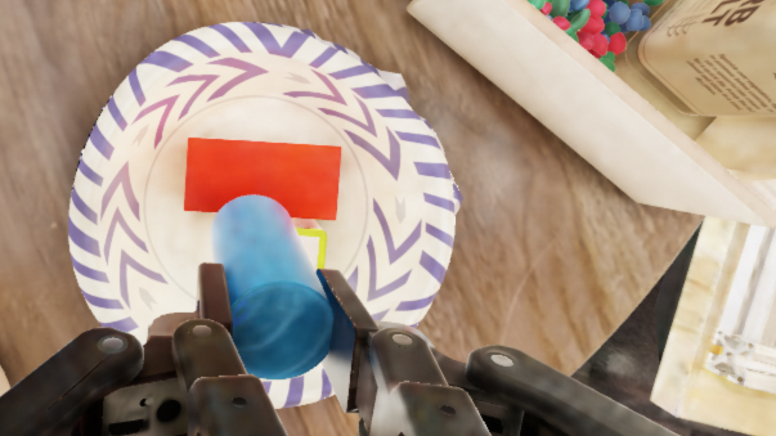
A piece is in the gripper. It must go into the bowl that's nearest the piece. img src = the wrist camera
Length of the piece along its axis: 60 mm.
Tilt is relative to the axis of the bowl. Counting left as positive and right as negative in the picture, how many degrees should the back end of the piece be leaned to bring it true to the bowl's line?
3°

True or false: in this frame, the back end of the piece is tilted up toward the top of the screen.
False

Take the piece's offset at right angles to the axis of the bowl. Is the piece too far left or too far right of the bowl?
left

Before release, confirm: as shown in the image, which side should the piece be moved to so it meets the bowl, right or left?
Right
